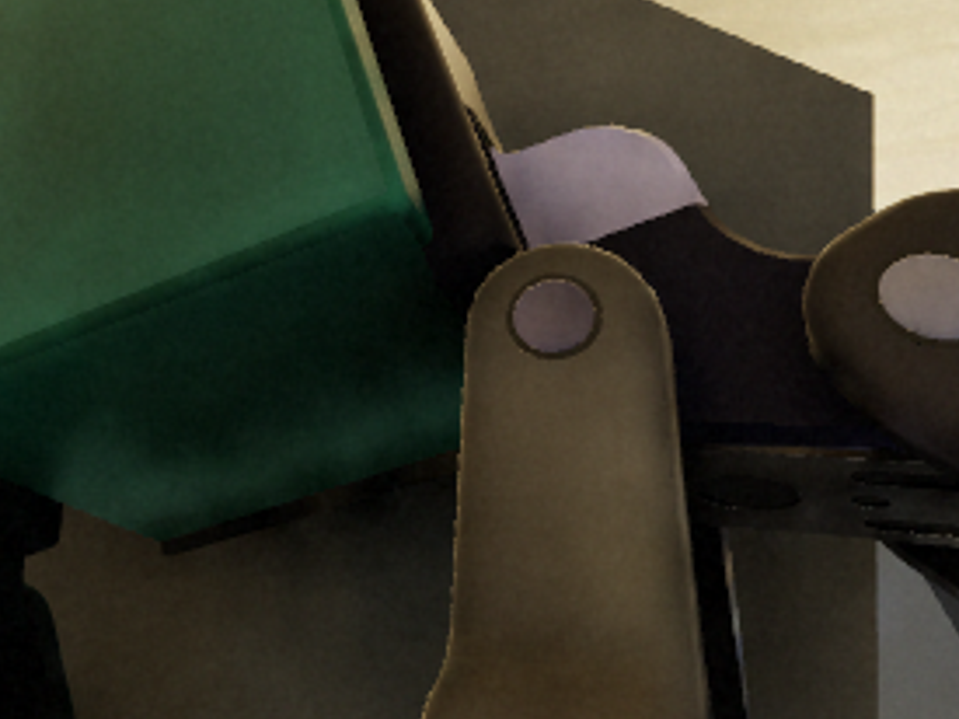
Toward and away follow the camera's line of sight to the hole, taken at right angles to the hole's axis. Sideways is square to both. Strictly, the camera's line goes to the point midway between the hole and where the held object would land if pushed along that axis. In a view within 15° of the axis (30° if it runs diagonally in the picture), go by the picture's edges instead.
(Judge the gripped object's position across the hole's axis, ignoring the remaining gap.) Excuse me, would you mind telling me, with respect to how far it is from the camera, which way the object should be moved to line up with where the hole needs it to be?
Farther from the camera
